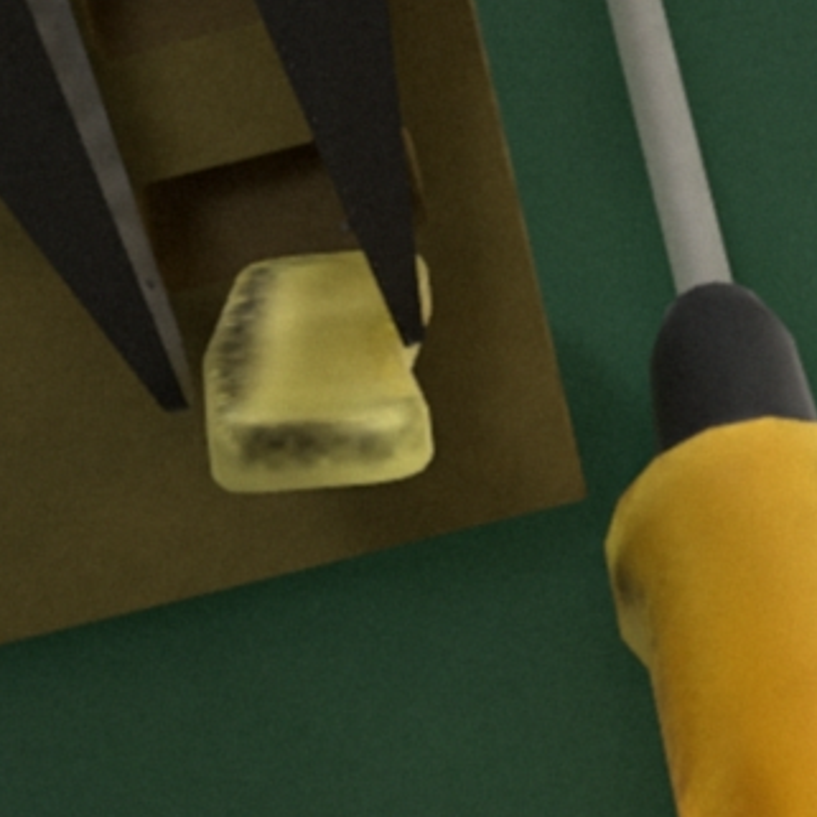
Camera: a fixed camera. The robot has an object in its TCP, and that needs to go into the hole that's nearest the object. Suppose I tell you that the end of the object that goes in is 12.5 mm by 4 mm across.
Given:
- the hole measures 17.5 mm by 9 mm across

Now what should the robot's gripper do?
Swing the object's rear end 7° right and 23° away from the camera, pivoting on its leading end. Twist it 6° counterclockwise, as seen from its rear end. Move the object 1.8 mm left. Then guide it straight in.
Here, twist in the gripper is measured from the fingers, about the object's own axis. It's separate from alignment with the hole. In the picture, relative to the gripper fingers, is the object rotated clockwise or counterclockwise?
It's rotated clockwise.
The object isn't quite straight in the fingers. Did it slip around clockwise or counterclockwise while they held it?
It slipped around clockwise, 11 degrees.
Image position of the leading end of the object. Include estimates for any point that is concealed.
(332, 281)
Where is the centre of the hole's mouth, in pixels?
(282, 207)
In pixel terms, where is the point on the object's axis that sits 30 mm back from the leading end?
(306, 431)
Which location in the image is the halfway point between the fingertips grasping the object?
(294, 367)
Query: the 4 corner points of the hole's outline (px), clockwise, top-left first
(131, 186), (405, 116), (432, 228), (161, 297)
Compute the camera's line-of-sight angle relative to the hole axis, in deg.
37°
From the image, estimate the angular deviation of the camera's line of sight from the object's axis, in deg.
17°
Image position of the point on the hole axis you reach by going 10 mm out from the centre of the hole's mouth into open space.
(307, 303)
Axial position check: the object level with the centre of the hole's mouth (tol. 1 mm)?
no
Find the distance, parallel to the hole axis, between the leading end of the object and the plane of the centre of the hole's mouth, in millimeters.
10.4 mm
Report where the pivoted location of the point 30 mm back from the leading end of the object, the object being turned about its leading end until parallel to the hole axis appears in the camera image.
(413, 591)
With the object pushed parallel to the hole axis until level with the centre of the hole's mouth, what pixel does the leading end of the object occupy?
(306, 182)
